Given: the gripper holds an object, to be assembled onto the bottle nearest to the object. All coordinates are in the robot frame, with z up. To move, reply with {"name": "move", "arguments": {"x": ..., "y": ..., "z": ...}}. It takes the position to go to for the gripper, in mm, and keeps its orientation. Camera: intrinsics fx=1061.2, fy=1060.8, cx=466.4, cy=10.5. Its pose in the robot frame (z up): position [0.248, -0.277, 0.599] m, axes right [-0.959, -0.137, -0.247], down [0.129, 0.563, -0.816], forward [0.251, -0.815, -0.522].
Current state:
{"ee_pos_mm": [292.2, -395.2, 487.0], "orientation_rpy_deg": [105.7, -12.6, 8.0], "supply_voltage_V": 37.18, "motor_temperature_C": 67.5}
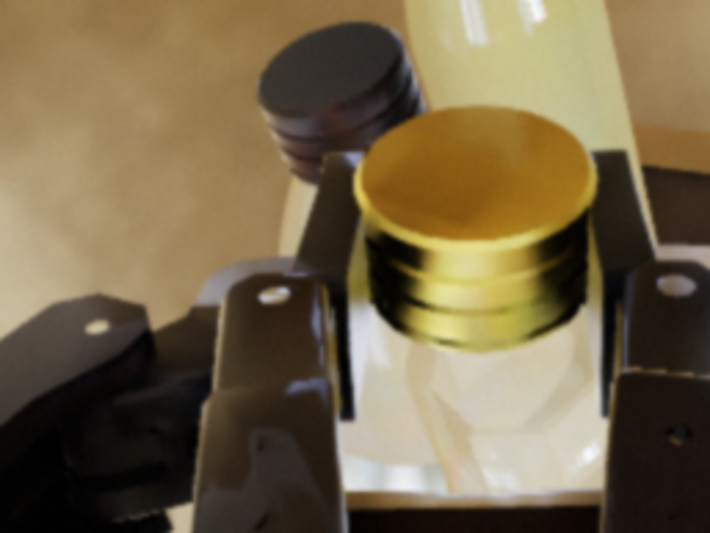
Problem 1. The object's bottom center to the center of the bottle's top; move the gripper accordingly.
{"name": "move", "arguments": {"x": 287.8, "y": -386.2, "z": 479.9}}
